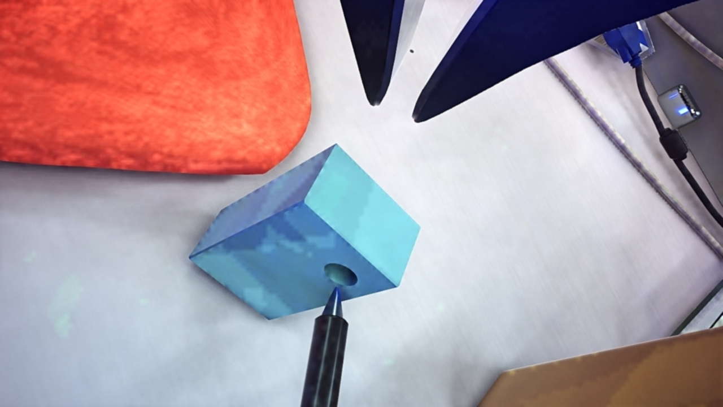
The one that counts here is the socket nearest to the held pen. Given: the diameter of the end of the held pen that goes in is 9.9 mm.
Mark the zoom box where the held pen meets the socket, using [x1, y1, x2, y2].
[200, 217, 390, 407]
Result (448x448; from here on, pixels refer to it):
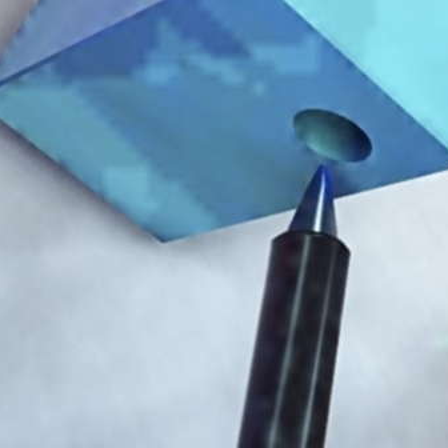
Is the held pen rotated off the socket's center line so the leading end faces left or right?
Left
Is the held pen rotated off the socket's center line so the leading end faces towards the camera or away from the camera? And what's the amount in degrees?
8 deg towards
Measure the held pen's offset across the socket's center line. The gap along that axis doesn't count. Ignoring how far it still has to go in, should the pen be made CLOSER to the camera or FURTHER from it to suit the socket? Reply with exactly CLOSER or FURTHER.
CLOSER
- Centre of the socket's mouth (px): [332, 136]
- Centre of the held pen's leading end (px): [323, 166]
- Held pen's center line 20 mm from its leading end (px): [299, 323]
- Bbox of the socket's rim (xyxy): [292, 108, 371, 162]
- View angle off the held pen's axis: 70 deg
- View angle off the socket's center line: 60 deg
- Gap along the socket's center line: 2 mm
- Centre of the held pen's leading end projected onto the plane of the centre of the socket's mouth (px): [328, 154]
